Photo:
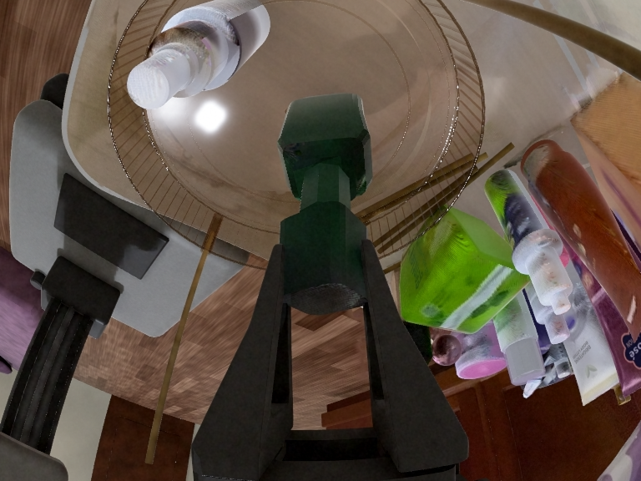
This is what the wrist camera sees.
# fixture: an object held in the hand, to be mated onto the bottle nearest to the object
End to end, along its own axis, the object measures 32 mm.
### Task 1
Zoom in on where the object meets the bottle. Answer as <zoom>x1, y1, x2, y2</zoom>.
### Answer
<zoom>230, 170, 410, 350</zoom>
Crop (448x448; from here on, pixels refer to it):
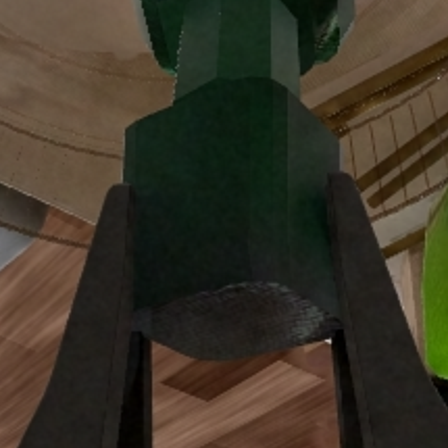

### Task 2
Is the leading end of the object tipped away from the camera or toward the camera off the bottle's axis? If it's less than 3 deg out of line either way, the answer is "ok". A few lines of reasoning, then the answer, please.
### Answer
If it were straight, the object would be seen about 44° from end-on
It's seen about 56° from end-on
Its tail end leans 56 - 44 = 12° away from the camera, so its leading end points toward the camera
Answer: Toward

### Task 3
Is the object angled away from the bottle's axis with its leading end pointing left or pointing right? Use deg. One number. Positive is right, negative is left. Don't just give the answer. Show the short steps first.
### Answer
Leading end at (234, 144)
30 mm back along its center line: (234, 313)
If it were straight, that would be at (228, 292)
The difference has a component of 6.6 px right
At about 6.94 px/mm, that's 6.6 / 6.94 = 1.0 mm
Its tail end leans asin(1.0 / 30) = 2° that way, so its leading end points left
Answer: -2

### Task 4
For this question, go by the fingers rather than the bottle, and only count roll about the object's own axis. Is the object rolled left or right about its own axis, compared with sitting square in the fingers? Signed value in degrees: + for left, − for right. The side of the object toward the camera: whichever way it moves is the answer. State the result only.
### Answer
31

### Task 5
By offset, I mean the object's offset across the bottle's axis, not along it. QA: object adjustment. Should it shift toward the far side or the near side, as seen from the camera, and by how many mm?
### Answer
Far side, 2.9 mm

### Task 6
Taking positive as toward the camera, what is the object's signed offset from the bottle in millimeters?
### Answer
+2.9 mm
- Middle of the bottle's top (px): (233, 129)
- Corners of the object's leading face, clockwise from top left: (108, 132), (265, 66), (355, 155), (210, 204)
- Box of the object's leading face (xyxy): [108, 66, 355, 204]
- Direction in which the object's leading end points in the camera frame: [0.01, -0.85, 0.52]
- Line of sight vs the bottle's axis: 43 deg
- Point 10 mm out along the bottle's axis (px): (232, 171)
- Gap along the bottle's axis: 6.5 mm
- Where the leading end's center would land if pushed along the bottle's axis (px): (235, 117)
